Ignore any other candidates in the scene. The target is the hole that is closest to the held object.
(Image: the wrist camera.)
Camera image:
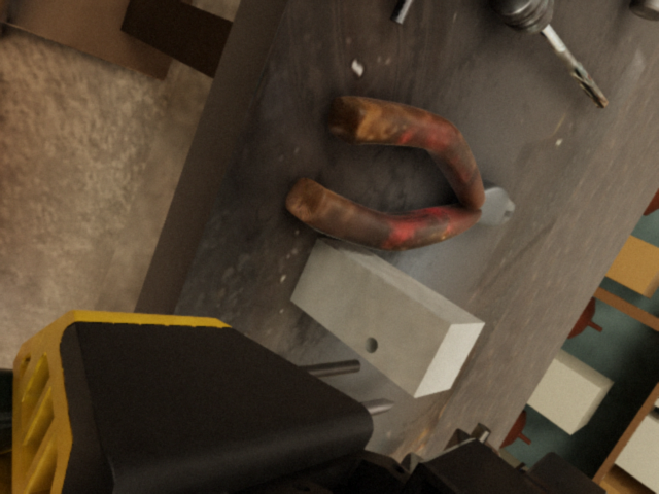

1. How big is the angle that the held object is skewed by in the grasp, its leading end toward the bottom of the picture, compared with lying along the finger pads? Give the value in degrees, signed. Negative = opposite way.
-4
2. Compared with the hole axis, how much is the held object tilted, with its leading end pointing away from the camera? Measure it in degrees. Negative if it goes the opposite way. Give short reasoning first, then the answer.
Leading end at [356, 365]
50 mm back along its center line: [261, 374]
If it were straight, that would be at [262, 379]
The difference has a component of 0.4 px further from the camera
At about 2.33 px/mm, that's 0.4 / 2.33 = 0.2 mm
Its rear end leans asin(0.2 / 50) = 0° that way
Answer: 0
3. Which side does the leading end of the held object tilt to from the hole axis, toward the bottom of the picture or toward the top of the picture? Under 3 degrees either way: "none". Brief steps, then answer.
Leading end at [356, 365]
50 mm back along its center line: [261, 374]
If it were straight, that would be at [262, 379]
The difference has a component of 4.2 px toward the top of the picture
At about 3.36 px/mm, that's 4.2 / 3.36 = 1.2 mm
Its rear end leans asin(1.2 / 50) = 1° that way, so its leading end points toward the bottom of the picture
Answer: none
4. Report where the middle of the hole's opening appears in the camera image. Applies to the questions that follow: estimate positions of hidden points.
[371, 345]
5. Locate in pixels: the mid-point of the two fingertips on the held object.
[38, 386]
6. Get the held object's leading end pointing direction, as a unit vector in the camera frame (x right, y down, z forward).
[0.62, 0.12, 0.78]
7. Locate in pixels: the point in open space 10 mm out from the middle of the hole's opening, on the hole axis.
[356, 346]
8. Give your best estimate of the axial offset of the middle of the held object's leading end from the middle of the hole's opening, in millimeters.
8.8 mm
